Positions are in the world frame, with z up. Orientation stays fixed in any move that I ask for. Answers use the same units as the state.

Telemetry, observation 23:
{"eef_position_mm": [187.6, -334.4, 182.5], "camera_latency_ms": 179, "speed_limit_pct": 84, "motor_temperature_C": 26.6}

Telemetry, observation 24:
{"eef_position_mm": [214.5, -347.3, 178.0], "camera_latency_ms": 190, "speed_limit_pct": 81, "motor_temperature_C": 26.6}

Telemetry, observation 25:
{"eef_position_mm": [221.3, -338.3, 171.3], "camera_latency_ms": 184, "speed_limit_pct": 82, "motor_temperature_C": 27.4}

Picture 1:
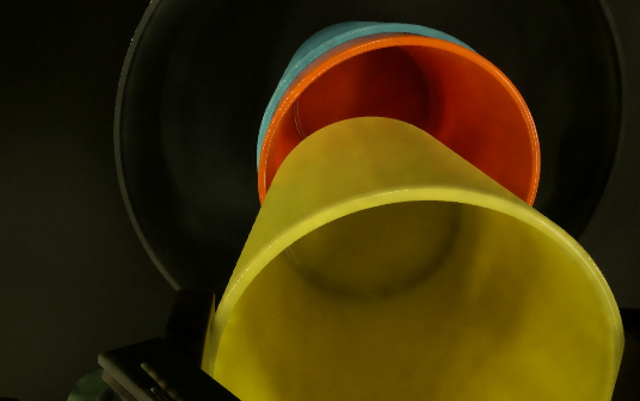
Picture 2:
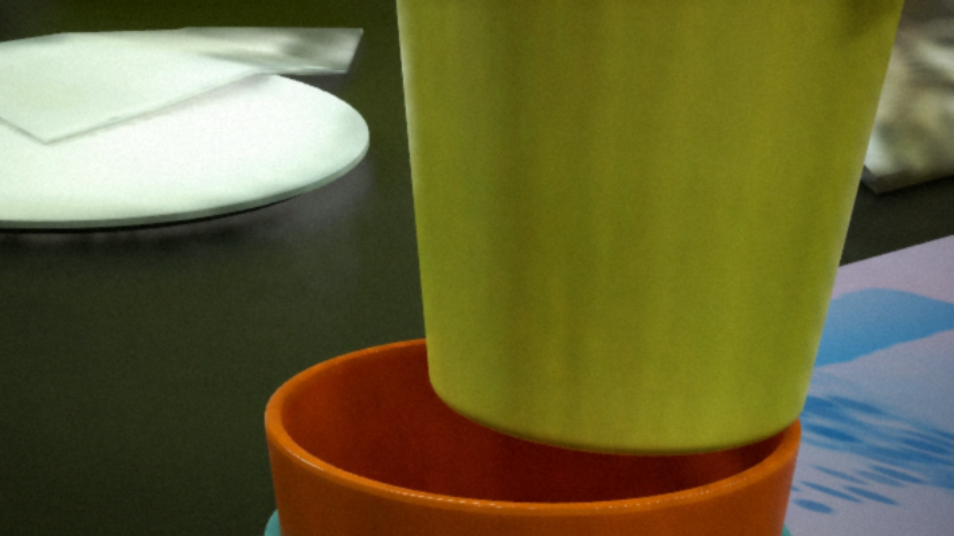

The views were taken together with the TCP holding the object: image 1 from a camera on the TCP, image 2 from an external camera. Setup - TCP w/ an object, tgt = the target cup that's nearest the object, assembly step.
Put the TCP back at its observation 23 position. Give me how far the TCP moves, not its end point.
[-33.7, 3.9, 11.2]
